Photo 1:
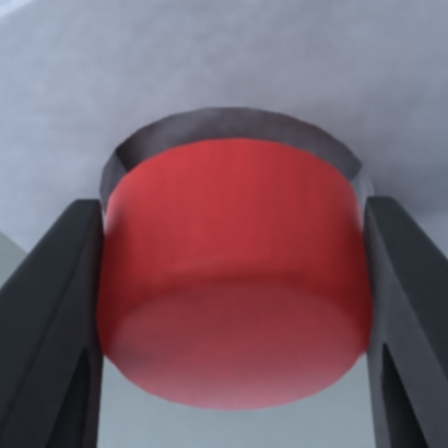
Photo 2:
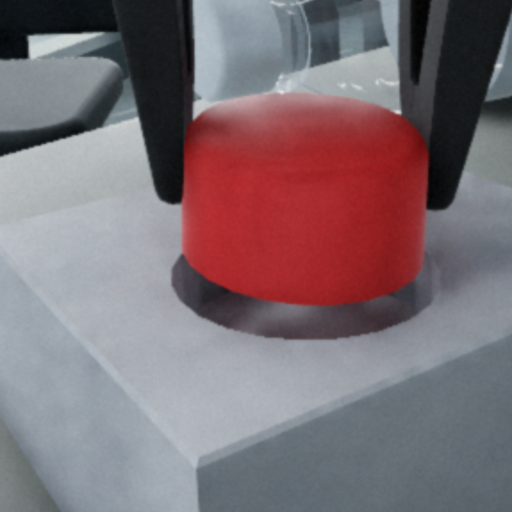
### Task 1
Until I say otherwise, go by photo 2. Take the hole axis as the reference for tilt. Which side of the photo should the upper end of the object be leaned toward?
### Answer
The left.
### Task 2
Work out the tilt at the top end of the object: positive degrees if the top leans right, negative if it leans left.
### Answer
+3.5°
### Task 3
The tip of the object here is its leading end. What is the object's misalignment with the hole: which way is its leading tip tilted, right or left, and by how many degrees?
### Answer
Left, 3.5 degrees
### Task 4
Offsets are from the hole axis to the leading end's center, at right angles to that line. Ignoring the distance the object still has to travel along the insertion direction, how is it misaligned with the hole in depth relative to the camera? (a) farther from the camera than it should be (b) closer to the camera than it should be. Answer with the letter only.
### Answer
a
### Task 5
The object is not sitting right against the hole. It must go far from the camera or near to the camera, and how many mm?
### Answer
Near to the camera, by 0.6 mm.
